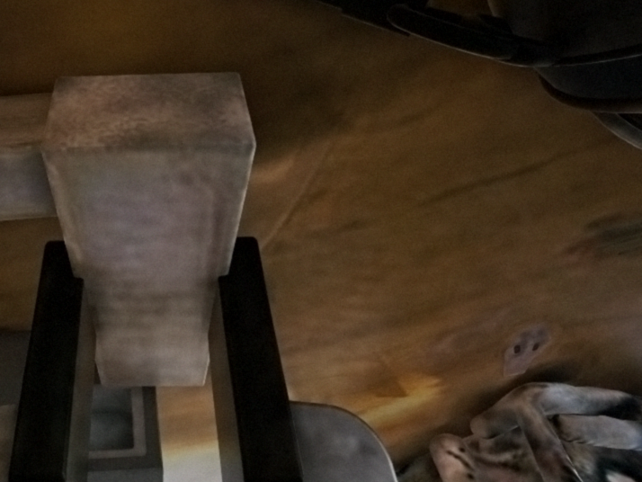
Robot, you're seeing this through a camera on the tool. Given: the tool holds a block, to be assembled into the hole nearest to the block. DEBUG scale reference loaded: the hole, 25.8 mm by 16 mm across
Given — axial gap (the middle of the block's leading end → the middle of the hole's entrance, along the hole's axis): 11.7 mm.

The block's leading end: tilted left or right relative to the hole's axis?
Right
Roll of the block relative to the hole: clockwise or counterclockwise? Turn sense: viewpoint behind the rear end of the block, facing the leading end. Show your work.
Across its leading end, its midline runs from (103,357) to (201,356)
Matched to the hole, that would run from (103,360) to (201,353)
So it's rolled about 4° clockwise
Final answer: Clockwise
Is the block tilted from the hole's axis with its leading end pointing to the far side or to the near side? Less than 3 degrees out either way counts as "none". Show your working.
Leading end at (152,357)
50 mm back along its center line: (149,233)
If it were straight, that would be at (149,186)
The difference has a component of 39.5 px to the near side
At about 3.34 px/mm, that's 39.5 / 3.34 = 11.8 mm
Its rear end leans asin(11.8 / 50) = 14° that way, so its leading end points to the far side
Final answer: Far side
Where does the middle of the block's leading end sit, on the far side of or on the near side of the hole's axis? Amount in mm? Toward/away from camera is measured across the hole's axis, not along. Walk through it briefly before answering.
Leading end at (152,357), hole at (80,419)
Gap along the axis ≈ 11.7 mm
Pushed straight in, it lands at (152,384)
Its miss has a component of 25.4 px to the far side
Scale that way ≈ 3.56 px/mm
Offset = 25.4 / 3.56 = 7.1 mm
Final answer: Far side, 7.1 mm
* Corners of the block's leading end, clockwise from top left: (104,329), (199,329), (204,386), (101,386)
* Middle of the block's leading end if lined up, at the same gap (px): (75,392)
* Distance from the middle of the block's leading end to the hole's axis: 20.4 mm
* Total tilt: 14 degrees
